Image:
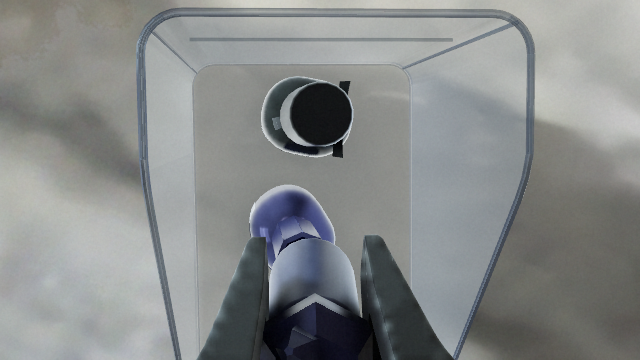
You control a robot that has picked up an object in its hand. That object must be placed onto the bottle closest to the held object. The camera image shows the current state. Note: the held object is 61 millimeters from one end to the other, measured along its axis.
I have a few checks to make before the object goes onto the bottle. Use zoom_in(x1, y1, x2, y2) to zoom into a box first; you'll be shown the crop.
zoom_in(180, 130, 410, 360)
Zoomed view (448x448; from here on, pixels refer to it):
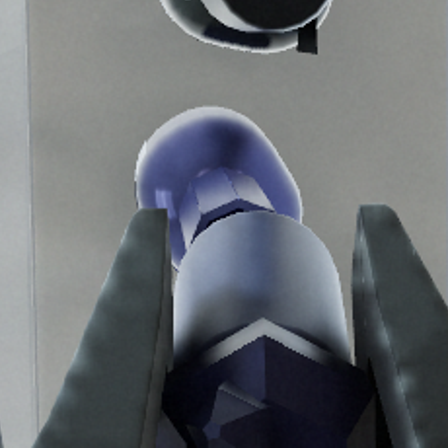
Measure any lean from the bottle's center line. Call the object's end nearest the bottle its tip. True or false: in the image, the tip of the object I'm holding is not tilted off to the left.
True
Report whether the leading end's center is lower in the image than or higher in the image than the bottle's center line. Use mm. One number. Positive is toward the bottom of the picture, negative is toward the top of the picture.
-2
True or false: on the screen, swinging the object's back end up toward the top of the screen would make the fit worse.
False
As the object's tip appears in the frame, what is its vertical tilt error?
Tip tilted up
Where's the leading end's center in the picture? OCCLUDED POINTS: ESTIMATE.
(257, 288)
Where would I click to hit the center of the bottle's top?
(239, 250)
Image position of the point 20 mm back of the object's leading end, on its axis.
(260, 343)
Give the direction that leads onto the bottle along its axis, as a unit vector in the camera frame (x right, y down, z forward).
[-0.09, -0.07, 0.99]
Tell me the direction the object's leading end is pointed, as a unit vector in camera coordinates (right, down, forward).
[-0.03, -0.17, 0.99]
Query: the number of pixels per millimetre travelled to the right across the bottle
6.5
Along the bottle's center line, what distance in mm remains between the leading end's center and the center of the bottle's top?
Hard to tell when looking along the axis: about 24 to 46 mm. A look from the side would help.
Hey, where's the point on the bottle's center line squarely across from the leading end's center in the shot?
(258, 302)
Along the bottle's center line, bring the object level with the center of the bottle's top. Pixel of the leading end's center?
(238, 238)
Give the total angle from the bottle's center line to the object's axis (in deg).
7
